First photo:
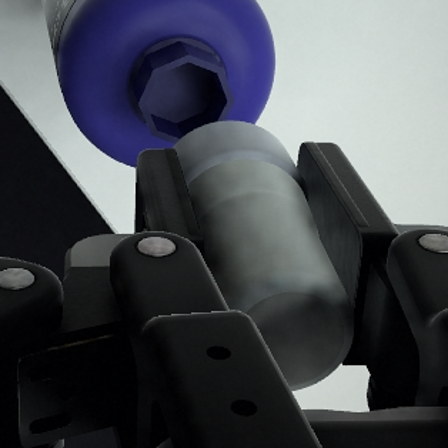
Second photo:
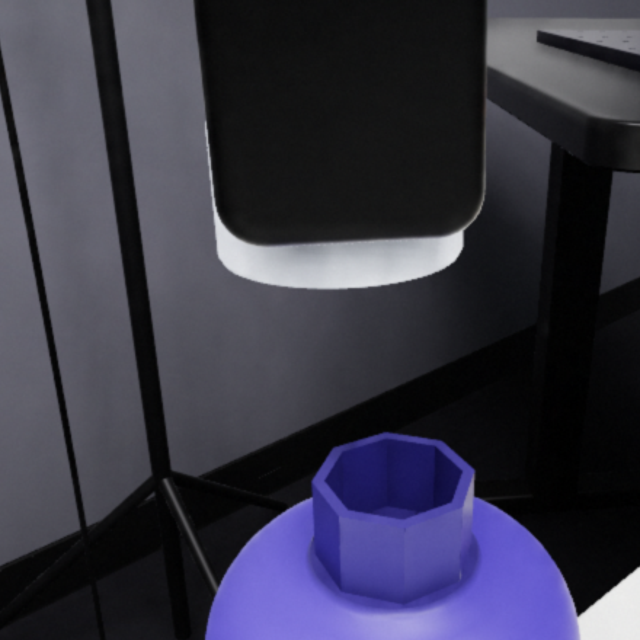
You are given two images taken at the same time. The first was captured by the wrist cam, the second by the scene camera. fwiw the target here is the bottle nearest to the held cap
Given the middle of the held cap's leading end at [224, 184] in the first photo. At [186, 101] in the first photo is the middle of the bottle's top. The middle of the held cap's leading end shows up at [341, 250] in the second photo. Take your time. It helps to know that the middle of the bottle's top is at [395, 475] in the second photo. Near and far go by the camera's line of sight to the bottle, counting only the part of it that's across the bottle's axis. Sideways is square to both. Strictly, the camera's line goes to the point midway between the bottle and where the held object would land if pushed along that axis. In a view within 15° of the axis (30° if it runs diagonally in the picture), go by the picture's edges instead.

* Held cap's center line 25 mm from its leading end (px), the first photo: [251, 248]
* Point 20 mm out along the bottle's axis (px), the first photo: [205, 135]
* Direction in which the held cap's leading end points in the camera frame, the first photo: [-0.03, -0.42, 0.91]
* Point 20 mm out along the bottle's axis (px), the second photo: [395, 325]
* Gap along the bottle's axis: 29.6 mm
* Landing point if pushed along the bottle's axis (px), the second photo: [347, 488]
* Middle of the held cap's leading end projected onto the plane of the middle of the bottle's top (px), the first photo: [194, 128]

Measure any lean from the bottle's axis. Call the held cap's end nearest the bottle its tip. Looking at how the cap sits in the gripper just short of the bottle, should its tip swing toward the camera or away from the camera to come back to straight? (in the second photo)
Its tip should swing 3° away from the camera.

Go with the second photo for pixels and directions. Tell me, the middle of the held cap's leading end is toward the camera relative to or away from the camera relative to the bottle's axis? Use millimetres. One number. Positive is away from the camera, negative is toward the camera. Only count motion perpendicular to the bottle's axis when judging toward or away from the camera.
-2.3

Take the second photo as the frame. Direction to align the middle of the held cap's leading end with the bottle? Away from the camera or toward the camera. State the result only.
Away
